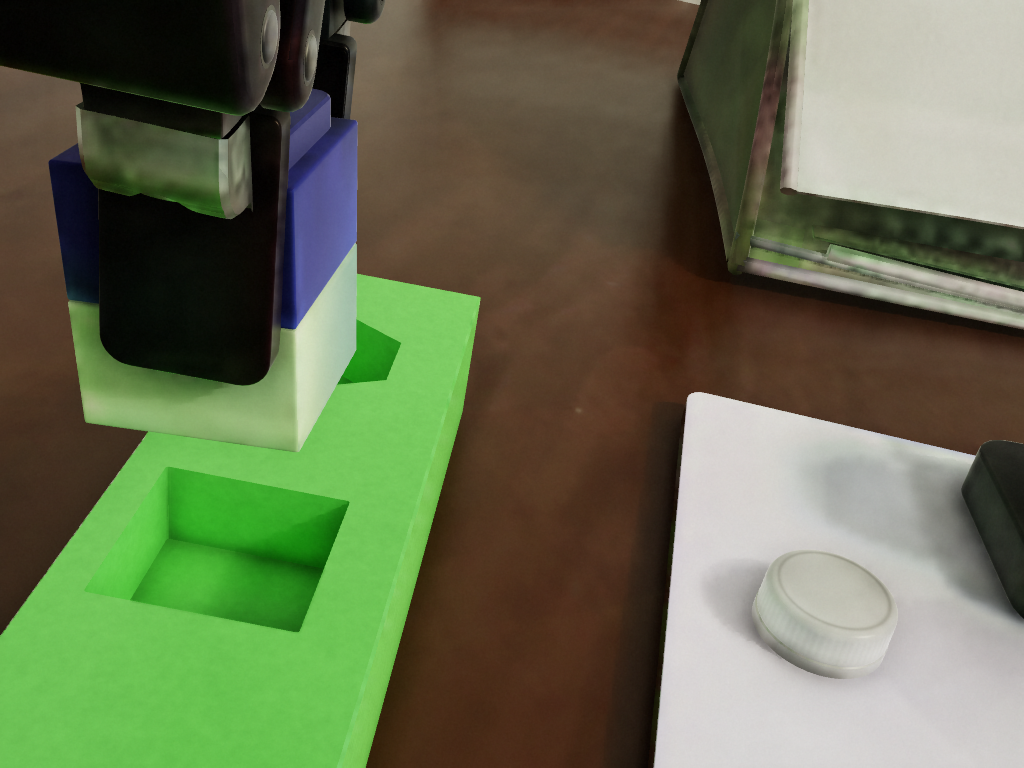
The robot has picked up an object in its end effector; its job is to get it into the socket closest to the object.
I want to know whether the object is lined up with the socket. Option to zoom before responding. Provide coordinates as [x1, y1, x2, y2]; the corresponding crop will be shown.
[0, 150, 540, 690]
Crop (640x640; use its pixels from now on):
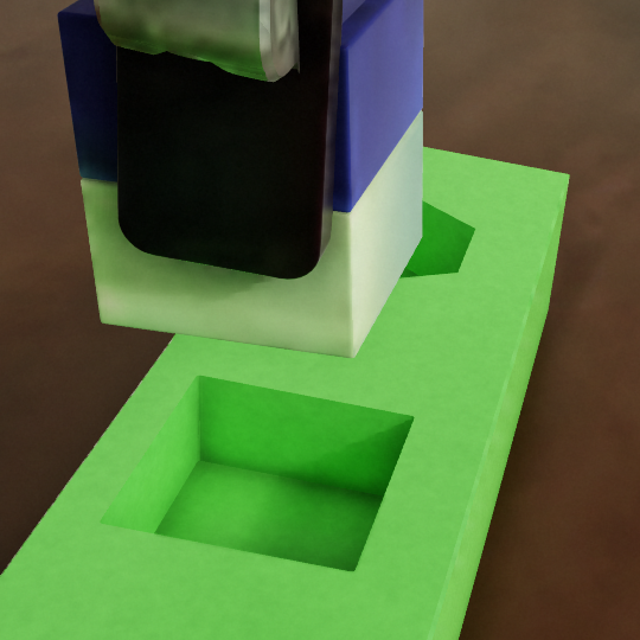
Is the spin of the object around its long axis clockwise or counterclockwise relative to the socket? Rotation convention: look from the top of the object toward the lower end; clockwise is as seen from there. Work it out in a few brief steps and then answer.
Across its lower end, its midline runs from [156, 262] to [391, 294]
Matched to the socket, that would run from [155, 263] to [392, 292]
So it's rolled about 2° clockwise
So: Clockwise
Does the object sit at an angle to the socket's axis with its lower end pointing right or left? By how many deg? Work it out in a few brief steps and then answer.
Lower end at [273, 278]
10 mm back along its center line: [269, 210]
If it were straight, that would be at [275, 211]
The difference has a component of 6.0 px left
At about 8.15 px/mm, that's 6.0 / 8.15 = 0.7 mm
Its top leans asin(0.7 / 10) = 4° that way, so its lower end points right
So: 4° right
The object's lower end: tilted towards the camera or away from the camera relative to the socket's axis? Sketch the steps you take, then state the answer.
If it were straight, the object would be seen about 58° from end-on
It's seen about 60° from end-on
Its top leans 60 - 58 = 2° away from the camera, so its lower end points towards the camera
So: Towards
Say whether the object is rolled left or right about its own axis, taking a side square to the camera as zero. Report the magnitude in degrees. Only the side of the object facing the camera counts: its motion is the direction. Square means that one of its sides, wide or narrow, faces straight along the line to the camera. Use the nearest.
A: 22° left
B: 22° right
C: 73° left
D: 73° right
A
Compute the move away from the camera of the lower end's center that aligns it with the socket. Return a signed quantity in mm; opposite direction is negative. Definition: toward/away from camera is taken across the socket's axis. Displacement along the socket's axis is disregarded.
0.7
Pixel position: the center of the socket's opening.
[269, 465]
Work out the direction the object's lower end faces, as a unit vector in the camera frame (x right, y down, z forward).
[-0.08, 0.86, 0.50]
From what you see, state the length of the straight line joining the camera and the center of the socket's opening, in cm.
19.3 cm
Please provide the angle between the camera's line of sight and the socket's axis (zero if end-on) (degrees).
49
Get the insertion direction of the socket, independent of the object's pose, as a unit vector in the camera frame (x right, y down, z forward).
[-0.16, 0.84, 0.51]
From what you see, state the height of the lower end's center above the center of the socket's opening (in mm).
32.5
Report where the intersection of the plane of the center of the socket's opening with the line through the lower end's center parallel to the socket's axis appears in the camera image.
[268, 468]
